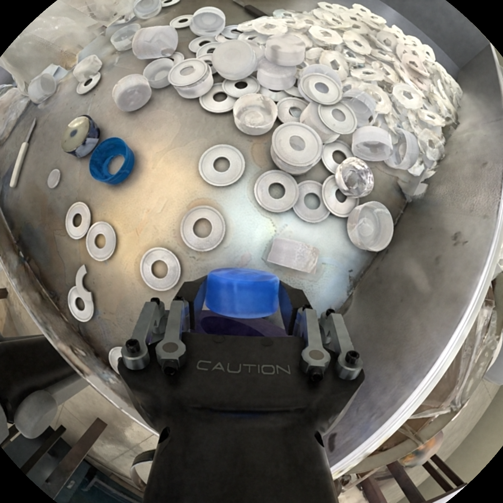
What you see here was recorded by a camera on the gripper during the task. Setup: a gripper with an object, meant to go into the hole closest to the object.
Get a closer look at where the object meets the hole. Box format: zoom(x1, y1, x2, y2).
zoom(160, 250, 320, 410)
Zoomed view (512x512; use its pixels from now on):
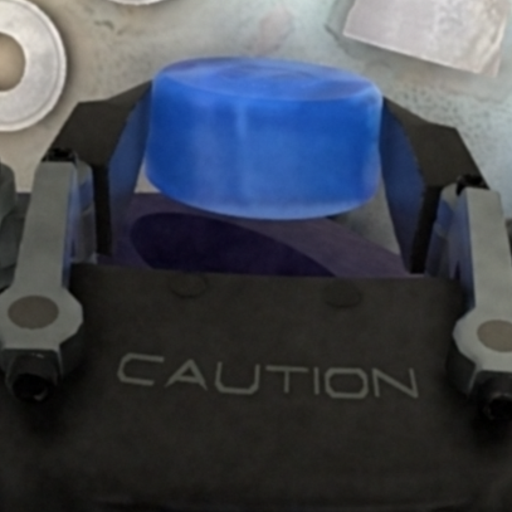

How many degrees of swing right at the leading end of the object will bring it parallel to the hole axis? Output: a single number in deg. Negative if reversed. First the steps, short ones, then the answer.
Leading end at (261, 174)
20 mm back along its center line: (266, 96)
If it were straight, that would be at (289, 100)
The difference has a component of 21.8 px left
At about 4.11 px/mm, that's 21.8 / 4.11 = 5.3 mm
Its rear end leans asin(5.3 / 20) = 15° that way, so its leading end points right
=> -15

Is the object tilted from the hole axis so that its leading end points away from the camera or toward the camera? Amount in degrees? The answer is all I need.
Away, 7°

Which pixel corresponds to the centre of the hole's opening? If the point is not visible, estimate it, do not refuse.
(243, 265)

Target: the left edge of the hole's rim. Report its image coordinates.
(133, 221)

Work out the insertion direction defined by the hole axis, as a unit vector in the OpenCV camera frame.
[-0.35, 0.94, -0.01]

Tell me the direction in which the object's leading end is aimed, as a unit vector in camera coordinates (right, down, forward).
[-0.08, 0.99, 0.09]

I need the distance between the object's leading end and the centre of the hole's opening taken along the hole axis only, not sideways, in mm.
23.6 mm

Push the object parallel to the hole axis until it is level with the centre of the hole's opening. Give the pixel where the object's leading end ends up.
(229, 256)
